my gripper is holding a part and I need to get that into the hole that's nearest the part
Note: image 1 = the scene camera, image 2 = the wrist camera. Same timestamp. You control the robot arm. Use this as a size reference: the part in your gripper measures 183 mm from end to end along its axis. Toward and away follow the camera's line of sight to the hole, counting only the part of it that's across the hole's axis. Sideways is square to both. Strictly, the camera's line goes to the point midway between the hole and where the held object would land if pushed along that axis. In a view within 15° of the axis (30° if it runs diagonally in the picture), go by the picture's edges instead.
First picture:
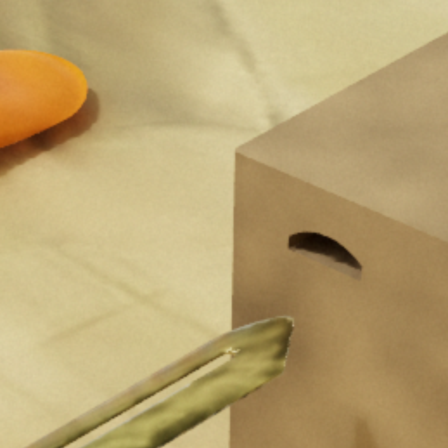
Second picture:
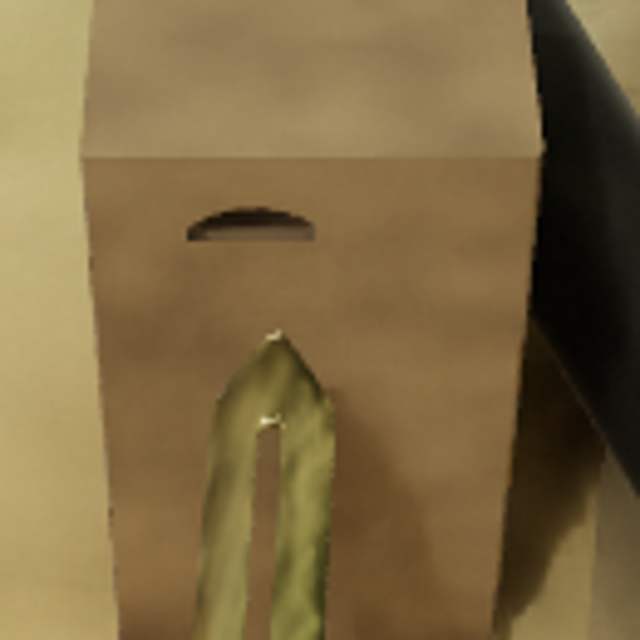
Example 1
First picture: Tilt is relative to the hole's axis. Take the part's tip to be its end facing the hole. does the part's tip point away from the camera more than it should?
no
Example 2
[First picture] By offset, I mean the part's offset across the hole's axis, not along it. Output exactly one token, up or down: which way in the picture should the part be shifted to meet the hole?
up
